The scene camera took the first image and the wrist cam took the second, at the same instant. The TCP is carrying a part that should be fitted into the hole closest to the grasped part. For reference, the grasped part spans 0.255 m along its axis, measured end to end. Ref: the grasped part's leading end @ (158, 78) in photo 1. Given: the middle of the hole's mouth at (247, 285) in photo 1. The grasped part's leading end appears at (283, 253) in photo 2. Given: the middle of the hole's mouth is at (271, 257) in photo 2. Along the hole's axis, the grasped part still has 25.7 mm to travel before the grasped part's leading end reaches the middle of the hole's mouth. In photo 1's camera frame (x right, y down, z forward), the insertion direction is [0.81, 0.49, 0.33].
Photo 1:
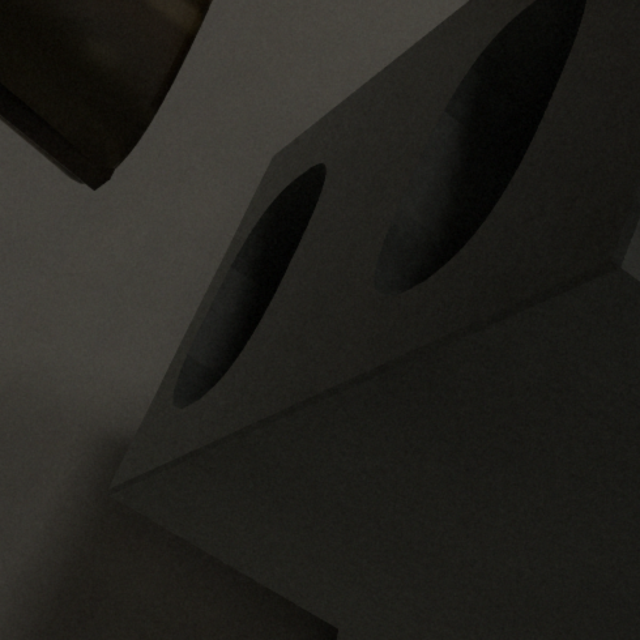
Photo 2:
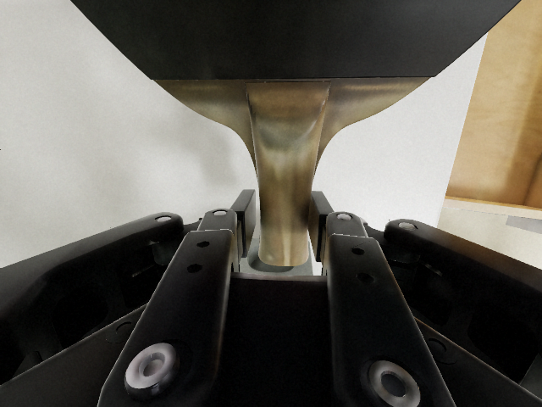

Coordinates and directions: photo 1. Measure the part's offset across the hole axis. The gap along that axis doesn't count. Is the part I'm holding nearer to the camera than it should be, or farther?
It's nearer than it should be.
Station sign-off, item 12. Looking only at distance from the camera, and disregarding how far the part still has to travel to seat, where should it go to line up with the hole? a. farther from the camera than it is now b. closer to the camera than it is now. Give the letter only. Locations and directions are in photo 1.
a
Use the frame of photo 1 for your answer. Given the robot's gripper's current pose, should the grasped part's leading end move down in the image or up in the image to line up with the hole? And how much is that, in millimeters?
Down, 15.3 mm
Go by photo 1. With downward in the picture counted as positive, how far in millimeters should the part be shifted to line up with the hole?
+15.3 mm
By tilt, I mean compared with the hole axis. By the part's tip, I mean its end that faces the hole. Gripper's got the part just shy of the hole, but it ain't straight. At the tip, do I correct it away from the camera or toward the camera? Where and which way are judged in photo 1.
Toward
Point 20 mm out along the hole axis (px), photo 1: (122, 202)
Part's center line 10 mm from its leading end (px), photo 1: (89, 29)
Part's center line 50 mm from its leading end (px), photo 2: (284, 194)
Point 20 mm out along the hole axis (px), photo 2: (271, 240)
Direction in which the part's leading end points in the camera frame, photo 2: [0.02, 0.75, 0.66]
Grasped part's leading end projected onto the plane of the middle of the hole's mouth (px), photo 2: (281, 276)
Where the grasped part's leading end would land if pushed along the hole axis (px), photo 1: (328, 196)
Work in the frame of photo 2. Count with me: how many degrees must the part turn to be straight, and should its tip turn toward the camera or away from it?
3.8 degrees, toward the camera.
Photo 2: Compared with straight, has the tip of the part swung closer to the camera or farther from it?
farther
